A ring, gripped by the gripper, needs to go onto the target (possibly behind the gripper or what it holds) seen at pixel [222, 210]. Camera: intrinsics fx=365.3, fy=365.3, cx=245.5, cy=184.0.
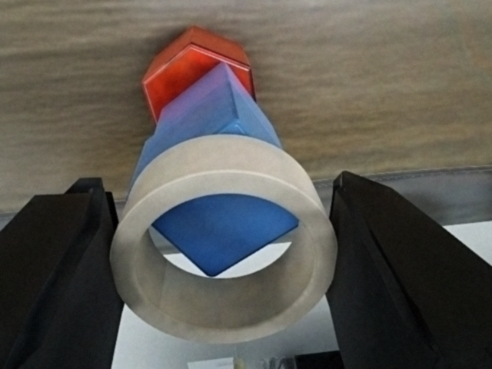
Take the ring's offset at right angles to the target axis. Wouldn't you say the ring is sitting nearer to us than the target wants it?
No
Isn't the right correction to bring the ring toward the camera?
Yes
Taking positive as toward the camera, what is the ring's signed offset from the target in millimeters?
-2.2 mm
